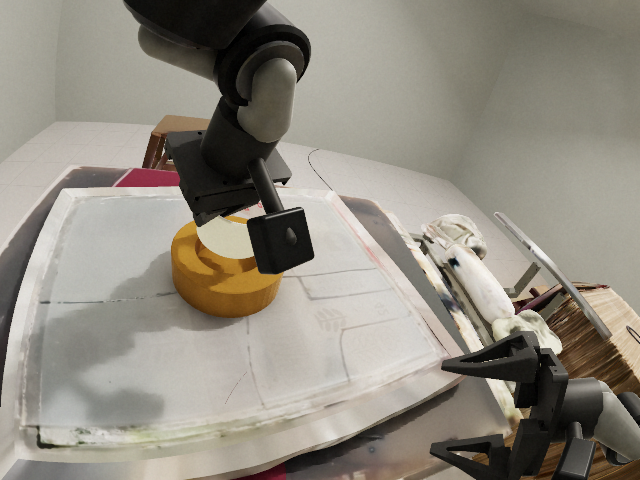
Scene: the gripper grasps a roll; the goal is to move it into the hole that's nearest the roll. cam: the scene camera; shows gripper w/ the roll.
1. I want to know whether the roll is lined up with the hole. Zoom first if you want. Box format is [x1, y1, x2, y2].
[150, 170, 280, 300]
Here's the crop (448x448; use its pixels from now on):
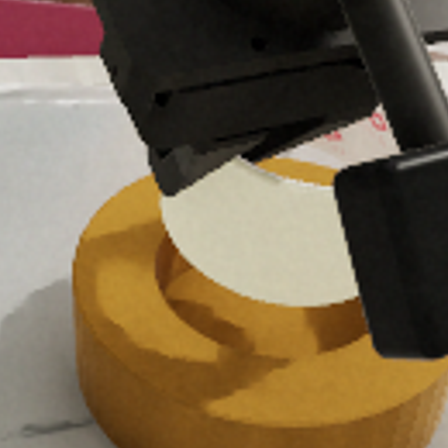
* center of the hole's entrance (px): (274, 270)
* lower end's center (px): (282, 211)
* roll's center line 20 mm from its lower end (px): (294, 168)
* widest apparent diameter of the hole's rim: 239 px
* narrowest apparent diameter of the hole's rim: 157 px
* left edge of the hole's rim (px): (156, 253)
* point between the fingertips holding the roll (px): (178, 175)
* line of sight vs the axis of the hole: 49.8 degrees
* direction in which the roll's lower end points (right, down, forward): [-0.39, 0.69, 0.61]
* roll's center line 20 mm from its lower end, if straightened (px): (290, 163)
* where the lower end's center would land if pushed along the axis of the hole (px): (274, 270)
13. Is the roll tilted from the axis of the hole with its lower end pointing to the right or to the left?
left
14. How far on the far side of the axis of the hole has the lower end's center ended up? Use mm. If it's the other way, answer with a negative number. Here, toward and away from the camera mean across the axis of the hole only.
0
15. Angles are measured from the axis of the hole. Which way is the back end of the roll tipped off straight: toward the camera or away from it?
The back end is tipped toward the camera.
